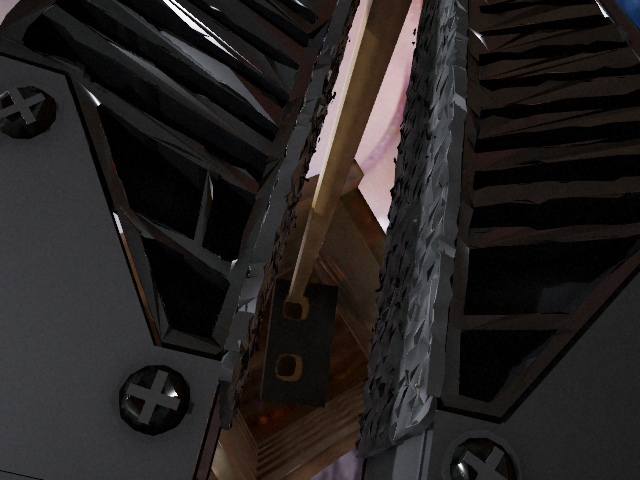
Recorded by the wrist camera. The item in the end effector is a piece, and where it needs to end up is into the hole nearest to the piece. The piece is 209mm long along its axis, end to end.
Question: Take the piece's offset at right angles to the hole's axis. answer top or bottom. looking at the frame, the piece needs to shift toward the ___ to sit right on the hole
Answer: bottom
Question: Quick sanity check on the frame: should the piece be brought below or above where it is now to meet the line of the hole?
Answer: Below
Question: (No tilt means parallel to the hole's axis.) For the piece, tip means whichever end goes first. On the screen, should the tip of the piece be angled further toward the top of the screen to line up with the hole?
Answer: Yes
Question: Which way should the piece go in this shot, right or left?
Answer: It should go right.
